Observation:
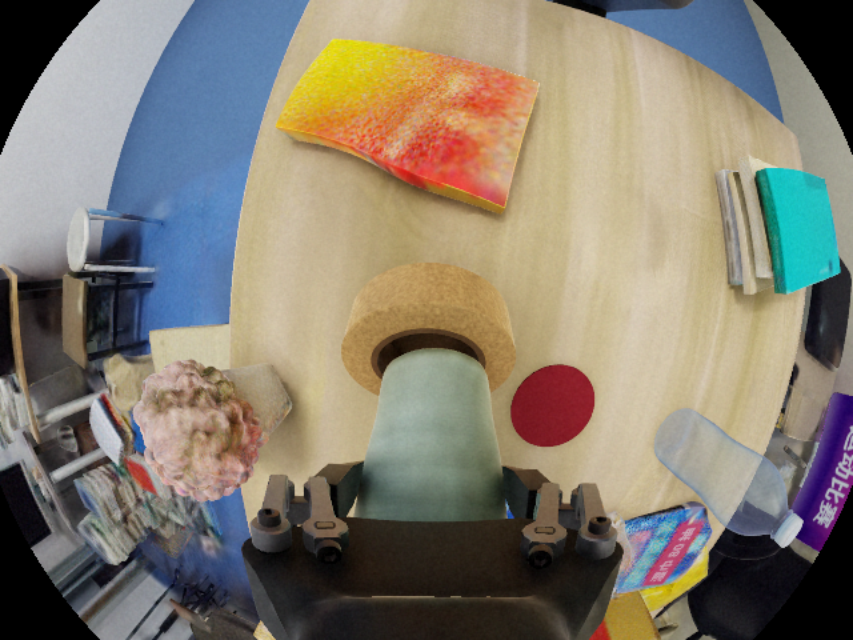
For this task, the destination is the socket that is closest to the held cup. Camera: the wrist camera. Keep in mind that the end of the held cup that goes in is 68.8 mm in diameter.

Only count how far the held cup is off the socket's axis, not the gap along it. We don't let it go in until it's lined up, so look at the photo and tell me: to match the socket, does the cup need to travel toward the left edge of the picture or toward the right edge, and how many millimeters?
Toward the left edge, 5 mm
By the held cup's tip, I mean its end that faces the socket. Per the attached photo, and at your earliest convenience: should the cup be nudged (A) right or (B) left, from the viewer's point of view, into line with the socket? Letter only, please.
B
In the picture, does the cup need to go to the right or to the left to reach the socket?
It needs to go to the left.
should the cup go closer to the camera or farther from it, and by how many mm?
farther from the camera, 7 mm
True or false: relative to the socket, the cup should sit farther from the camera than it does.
True
